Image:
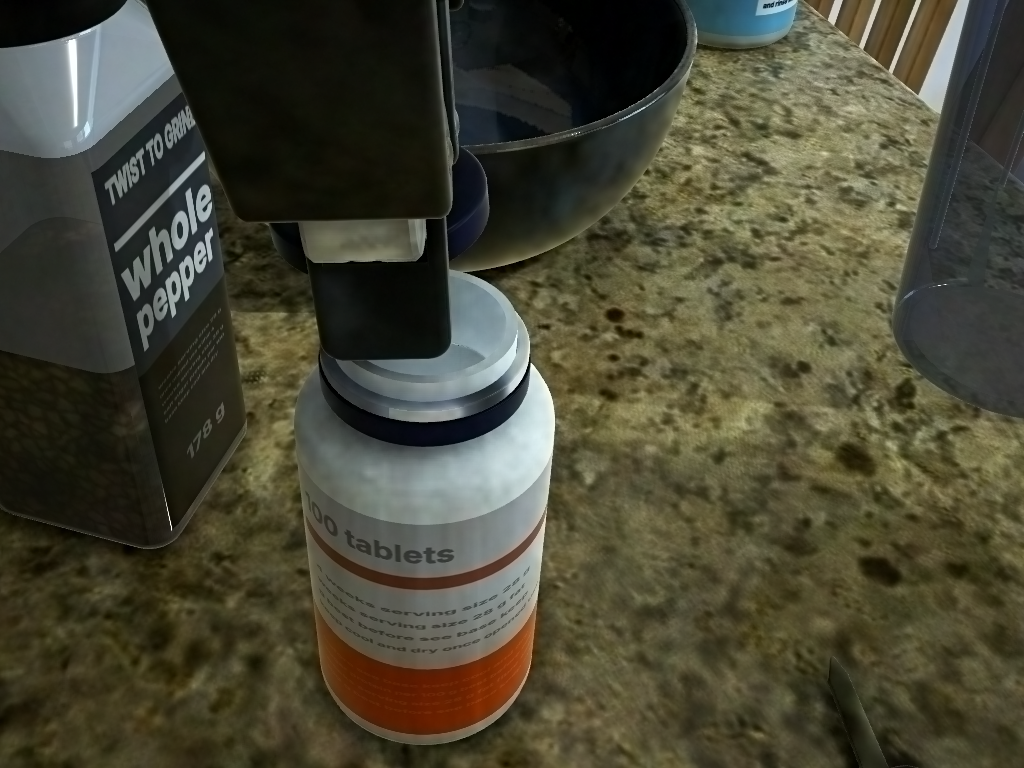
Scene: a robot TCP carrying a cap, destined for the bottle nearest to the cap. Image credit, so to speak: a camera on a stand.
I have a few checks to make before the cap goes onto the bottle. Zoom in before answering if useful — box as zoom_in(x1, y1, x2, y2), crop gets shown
zoom_in(170, 50, 680, 560)
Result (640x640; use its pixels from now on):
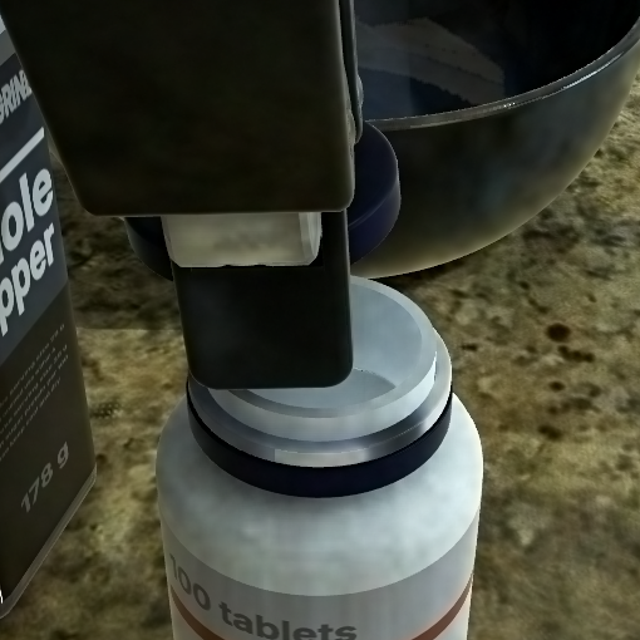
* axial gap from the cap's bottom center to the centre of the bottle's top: 14 mm
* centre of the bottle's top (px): x=320, y=340
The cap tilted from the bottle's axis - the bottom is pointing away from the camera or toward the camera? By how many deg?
away, 1°
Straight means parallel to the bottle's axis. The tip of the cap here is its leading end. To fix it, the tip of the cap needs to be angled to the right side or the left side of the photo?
It needs to be angled to the left side.
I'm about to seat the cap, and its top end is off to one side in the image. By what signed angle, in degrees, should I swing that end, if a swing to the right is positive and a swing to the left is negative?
7°
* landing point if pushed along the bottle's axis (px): x=267, y=289
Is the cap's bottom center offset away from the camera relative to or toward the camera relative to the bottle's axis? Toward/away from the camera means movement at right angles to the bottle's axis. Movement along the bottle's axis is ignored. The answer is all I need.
away
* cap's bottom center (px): x=264, y=210
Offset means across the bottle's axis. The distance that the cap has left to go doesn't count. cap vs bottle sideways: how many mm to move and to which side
7 mm, right
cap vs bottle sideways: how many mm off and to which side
7 mm, left
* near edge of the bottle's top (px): x=323, y=418
